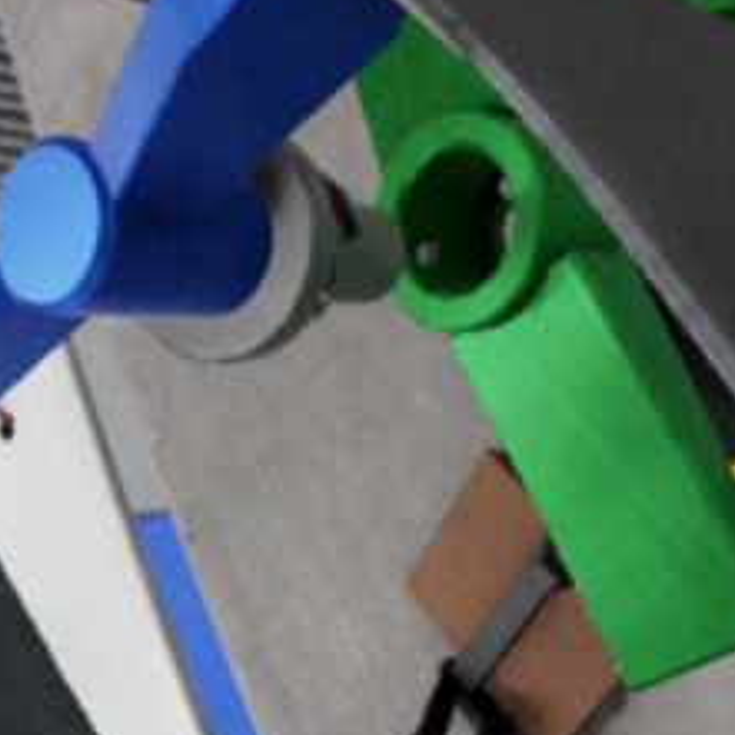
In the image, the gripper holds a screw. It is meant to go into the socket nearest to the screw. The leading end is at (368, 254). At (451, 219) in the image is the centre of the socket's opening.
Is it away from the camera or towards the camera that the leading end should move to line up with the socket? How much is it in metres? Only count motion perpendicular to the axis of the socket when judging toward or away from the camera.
0.002 m away
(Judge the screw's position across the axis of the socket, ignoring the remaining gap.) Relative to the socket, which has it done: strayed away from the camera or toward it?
toward
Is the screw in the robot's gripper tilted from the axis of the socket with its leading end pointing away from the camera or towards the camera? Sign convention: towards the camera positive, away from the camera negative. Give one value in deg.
-14
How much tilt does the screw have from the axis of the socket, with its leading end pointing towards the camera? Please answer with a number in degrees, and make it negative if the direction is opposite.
-14
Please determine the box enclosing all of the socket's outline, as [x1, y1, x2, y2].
[396, 144, 511, 295]
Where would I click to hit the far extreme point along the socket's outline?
(396, 214)
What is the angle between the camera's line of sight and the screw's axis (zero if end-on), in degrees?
30
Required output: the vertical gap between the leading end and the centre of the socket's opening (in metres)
0.017
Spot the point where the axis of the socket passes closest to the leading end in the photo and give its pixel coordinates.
(362, 207)
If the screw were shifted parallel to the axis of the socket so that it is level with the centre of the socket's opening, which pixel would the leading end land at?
(457, 262)
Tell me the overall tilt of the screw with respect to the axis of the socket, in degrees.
14
